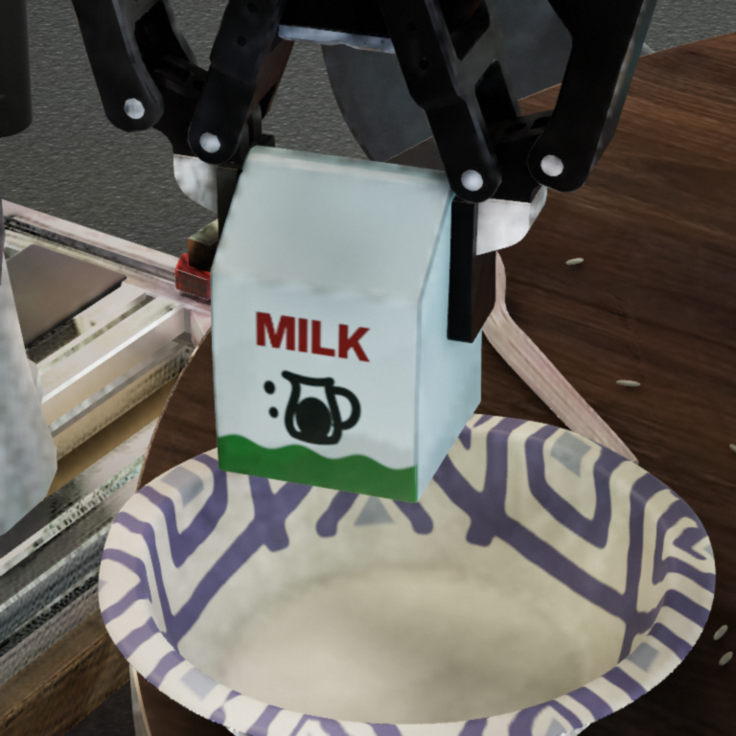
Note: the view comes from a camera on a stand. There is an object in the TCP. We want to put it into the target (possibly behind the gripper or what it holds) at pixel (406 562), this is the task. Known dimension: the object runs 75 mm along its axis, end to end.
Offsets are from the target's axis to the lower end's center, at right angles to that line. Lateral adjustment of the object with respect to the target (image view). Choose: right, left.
Right
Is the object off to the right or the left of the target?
It's off to the left.
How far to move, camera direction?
14 mm toward the camera.
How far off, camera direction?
14 mm too far from the camera.
